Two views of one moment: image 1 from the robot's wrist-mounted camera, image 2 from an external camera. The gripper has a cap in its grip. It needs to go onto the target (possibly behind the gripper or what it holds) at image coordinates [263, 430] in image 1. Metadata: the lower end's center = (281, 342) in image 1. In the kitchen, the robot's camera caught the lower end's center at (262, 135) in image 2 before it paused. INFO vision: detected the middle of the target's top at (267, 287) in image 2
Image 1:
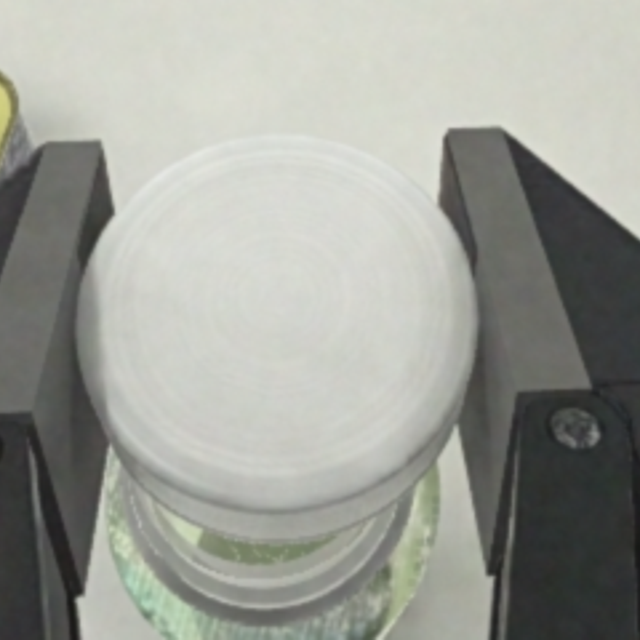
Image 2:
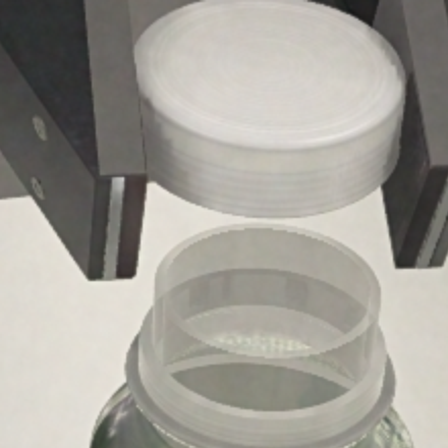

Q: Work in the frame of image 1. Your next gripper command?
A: Swing the cap's upper end 3° toward the bottom of the picture, pivoting on its lower end. Shift the cap 3.1 mm to the left and 2.2 mm toward the bottom of the picture. Then slide it straight on.
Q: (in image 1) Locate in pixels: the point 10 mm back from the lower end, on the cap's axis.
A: (278, 303)
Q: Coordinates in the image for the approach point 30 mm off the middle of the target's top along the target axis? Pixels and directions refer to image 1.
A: (249, 358)
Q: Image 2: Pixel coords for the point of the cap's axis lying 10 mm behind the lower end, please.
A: (267, 75)
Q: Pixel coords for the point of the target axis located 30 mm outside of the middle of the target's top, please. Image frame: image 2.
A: (282, 117)
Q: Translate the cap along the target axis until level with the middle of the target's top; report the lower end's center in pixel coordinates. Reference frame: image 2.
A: (249, 296)
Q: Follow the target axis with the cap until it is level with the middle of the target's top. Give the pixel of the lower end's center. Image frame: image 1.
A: (287, 413)
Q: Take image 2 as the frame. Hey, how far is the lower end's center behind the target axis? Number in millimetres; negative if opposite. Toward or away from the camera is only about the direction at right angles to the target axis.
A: -2.7
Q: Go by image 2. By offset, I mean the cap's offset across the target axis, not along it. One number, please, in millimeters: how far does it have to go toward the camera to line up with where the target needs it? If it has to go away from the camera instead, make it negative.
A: -2.7 mm
